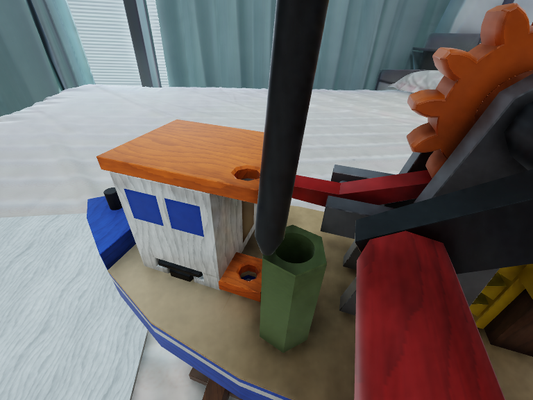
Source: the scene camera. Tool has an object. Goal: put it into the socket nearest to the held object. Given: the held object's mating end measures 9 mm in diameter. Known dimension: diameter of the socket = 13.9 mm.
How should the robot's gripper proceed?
Swing the object's back end 4° left, pivoting on its leading end. Shift the object 8.5 mm right and 4.8 mm to the far side. Then slide it straight in.

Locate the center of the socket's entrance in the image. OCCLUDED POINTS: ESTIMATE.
(294, 247)

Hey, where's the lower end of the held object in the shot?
(267, 251)

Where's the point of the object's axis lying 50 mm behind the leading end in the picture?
(291, 76)

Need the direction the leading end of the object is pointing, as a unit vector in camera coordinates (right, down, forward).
[-0.10, 0.82, 0.57]

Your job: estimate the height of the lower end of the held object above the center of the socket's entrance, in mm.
1.7 mm

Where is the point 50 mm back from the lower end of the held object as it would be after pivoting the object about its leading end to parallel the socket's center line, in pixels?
(276, 75)

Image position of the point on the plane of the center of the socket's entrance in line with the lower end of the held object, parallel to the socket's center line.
(266, 255)
